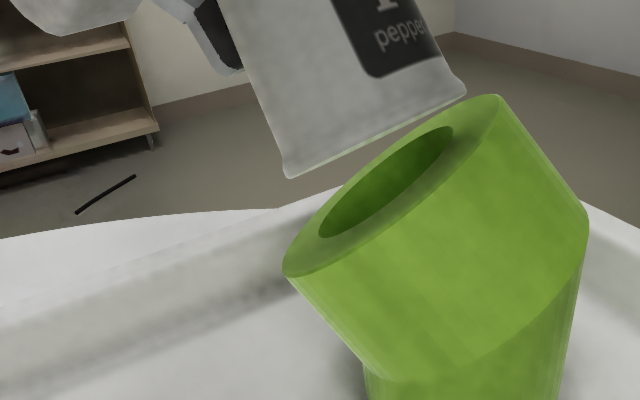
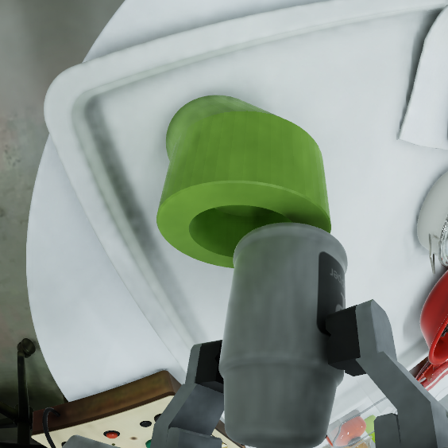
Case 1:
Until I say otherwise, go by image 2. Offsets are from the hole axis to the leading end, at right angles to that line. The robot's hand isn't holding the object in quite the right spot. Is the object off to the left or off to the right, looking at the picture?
It's off to the right.

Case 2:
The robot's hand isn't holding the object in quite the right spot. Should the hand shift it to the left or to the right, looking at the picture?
It should shift it to the left.

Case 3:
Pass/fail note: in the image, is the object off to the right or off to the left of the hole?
Off to the right

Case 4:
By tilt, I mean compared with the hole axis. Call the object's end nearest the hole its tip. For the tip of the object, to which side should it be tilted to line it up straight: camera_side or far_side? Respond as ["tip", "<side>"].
["tip", "camera_side"]

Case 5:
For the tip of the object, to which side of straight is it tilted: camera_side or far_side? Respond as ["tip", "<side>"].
["tip", "far_side"]

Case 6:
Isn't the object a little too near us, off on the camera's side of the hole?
Yes

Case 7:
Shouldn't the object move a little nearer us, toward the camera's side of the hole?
No

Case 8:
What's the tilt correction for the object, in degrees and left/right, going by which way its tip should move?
6° left

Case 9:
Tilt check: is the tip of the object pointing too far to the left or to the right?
right
